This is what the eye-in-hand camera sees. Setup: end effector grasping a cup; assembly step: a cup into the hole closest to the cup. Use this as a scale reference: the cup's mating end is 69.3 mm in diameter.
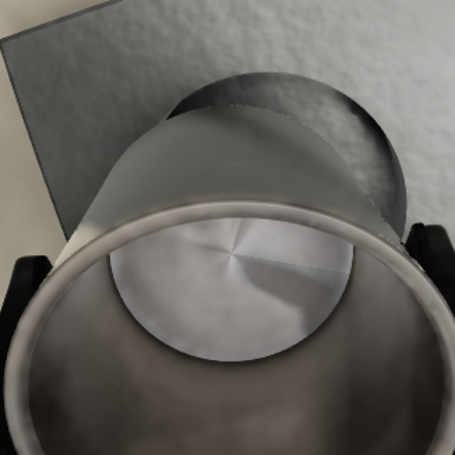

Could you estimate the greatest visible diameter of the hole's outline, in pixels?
276

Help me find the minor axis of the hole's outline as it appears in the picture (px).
262

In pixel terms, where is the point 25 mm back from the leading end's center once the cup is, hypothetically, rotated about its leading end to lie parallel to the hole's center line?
x=220, y=280

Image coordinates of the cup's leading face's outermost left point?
x=94, y=216

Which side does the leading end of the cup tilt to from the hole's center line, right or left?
Left

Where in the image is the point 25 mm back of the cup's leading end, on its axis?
x=232, y=281

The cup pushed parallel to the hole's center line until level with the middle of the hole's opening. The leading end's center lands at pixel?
x=232, y=236

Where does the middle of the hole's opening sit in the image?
x=267, y=211

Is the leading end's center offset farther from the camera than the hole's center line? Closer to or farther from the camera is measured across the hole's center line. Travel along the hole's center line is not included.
Yes

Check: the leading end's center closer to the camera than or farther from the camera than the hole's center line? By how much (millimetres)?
9 mm farther

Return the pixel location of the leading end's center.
x=231, y=242

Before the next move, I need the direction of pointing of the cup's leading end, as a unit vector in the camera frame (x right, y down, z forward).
[0.00, -0.10, 1.00]
